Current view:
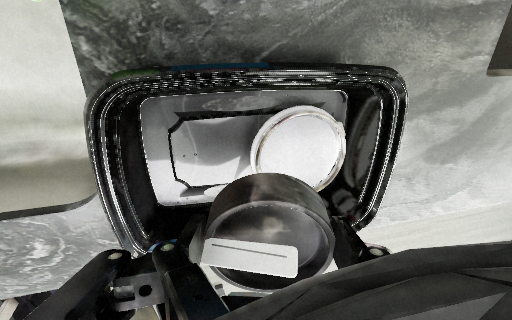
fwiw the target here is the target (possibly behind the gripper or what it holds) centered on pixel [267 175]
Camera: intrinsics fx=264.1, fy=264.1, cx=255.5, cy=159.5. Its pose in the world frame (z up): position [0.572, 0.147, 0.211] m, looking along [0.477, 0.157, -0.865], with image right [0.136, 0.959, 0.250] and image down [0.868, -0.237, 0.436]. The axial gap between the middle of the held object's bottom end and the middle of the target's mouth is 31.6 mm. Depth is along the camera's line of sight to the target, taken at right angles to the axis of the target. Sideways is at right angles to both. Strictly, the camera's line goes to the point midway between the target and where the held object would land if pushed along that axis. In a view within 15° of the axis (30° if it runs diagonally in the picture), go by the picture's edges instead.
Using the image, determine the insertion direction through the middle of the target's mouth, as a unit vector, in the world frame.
[0.00, 0.00, -1.00]
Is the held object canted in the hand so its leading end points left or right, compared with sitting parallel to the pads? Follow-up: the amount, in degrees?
0°
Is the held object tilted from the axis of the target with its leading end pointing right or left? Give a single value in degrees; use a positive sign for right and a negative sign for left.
16
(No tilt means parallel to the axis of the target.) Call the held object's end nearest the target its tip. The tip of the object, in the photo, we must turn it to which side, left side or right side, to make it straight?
left
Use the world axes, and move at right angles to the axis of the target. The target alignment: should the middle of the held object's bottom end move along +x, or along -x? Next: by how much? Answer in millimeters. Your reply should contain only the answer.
13 mm -x
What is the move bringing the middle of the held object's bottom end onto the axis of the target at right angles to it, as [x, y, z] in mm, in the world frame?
[-13.2, 11.1, 0.0]
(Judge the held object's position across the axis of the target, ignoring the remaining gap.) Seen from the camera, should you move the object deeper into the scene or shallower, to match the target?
Shallower
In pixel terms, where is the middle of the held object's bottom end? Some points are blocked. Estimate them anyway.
[267, 220]
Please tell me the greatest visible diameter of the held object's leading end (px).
117
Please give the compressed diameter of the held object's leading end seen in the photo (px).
88
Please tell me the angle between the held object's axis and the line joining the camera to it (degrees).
43
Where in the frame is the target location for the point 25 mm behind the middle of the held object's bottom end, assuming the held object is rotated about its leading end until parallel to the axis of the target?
[280, 248]
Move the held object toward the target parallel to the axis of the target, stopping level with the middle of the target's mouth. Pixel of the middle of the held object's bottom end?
[255, 194]
